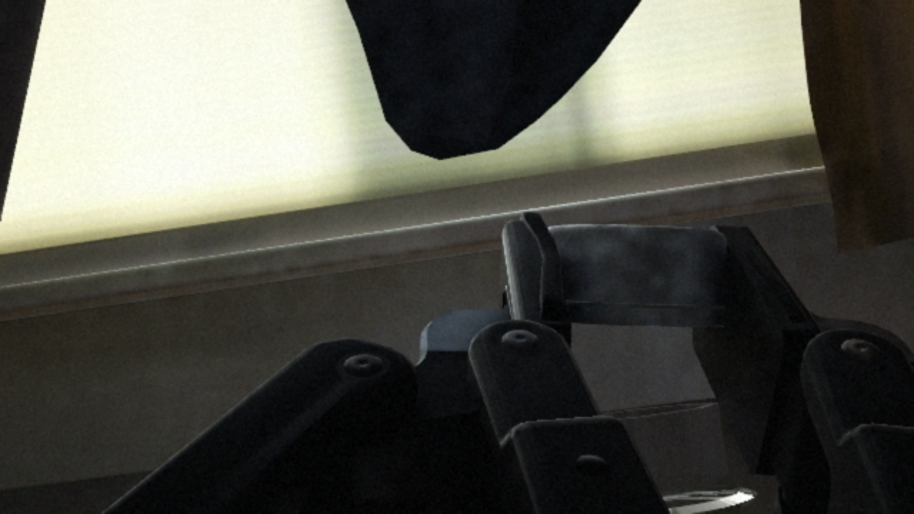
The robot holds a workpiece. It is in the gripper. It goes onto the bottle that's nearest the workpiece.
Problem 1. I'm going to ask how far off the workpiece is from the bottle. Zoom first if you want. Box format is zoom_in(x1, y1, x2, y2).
zoom_in(490, 190, 760, 460)
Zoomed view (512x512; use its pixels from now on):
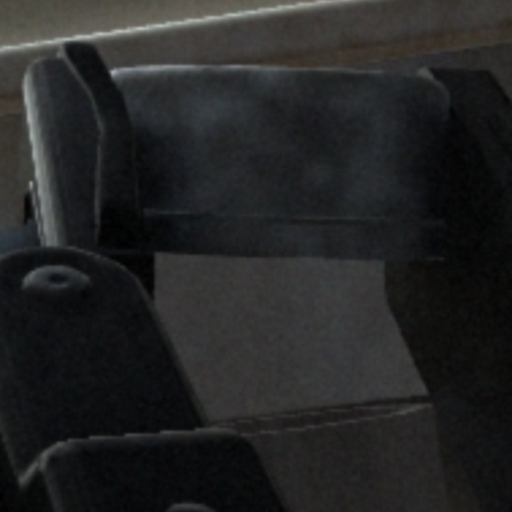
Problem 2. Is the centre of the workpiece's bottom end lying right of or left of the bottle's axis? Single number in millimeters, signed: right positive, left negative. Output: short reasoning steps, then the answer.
Leading end at (264, 250), bottle at (282, 422)
Gap along the axis ≈ 13.5 mm
Pushed straight on, it lands at (288, 420)
Its miss has a component of 6.1 px right
Scale that way ≈ 12.81 px/mm
Offset = 6.1 / 12.81 = 0.5 mm
Final answer: 0.5
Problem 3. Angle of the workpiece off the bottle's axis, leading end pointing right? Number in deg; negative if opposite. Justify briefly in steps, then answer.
Leading end at (264, 250)
10 mm back along its center line: (267, 126)
If it were straight, that would be at (246, 128)
The difference has a component of 21.1 px right
At about 12.56 px/mm, that's 21.1 / 12.56 = 1.7 mm
Its rear end leans asin(1.7 / 10) = 10° that way, so its leading end points left
Final answer: -10
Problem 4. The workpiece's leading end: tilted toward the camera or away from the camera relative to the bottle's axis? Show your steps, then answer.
If it were straight, the workpiece would be seen about 92° from end-on
It's seen about 88° from end-on
Its rear end leans 92 - 88 = 4° toward the camera, so its leading end points away from the camera
Final answer: Away
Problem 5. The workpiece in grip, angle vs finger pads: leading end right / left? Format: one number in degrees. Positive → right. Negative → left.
0
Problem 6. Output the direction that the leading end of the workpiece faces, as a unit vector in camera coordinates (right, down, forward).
[-0.03, 1.00, -0.02]
